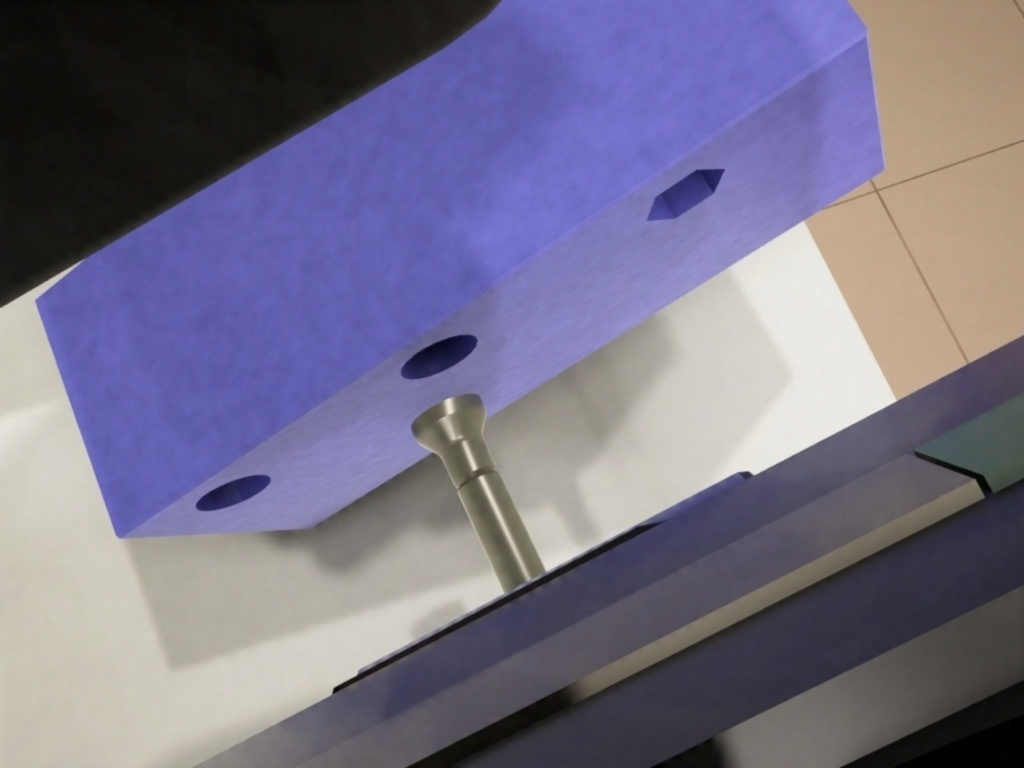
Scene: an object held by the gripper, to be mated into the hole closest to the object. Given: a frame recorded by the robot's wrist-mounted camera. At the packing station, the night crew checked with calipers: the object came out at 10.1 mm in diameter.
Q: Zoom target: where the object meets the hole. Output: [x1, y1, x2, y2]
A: [230, 250, 640, 660]
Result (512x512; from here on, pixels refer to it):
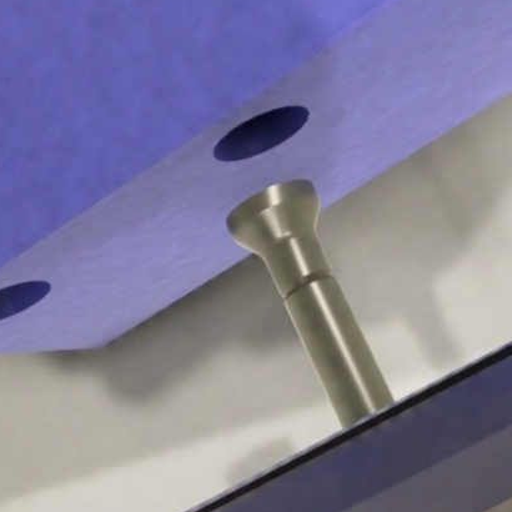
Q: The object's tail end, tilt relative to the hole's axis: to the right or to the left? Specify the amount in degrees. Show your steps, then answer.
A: Leading end at (267, 200)
20 mm back along its center line: (347, 369)
If it were straight, that would be at (348, 369)
The difference has a component of 1.2 px to the left
At about 9.88 px/mm, that's 1.2 / 9.88 = 0.1 mm
Its tail end leans asin(0.1 / 20) = 0° that way
=> 0 degrees
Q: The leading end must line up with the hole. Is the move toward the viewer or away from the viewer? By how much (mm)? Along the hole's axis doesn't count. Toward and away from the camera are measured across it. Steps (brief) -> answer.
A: Leading end at (267, 200), hole at (261, 134)
Gap along the axis ≈ 7.2 mm
Pushed straight in, it lands at (240, 143)
Its miss has a component of 1.1 px toward the viewer
Scale that way ≈ 3.2 px/mm
Offset = 1.1 / 3.2 = 0.3 mm
=> 0.3 mm away
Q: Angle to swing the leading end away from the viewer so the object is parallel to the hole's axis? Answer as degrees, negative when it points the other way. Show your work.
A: If it were straight, the object would be seen about 73° from end-on
It's seen about 71° from end-on
Its tail end leans 73 - 71 = 2° toward the viewer, so its leading end points away from the viewer
=> -2
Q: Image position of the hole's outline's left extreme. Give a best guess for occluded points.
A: (213, 157)
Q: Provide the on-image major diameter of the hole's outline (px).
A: 105
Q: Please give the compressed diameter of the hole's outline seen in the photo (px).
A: 36
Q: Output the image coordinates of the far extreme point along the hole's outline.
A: (268, 150)
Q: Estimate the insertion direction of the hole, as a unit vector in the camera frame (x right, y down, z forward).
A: [-0.43, -0.85, 0.29]
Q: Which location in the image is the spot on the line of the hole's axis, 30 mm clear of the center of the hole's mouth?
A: (382, 384)
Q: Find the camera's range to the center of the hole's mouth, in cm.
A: 12.9 cm
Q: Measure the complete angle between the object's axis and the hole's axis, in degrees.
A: 2
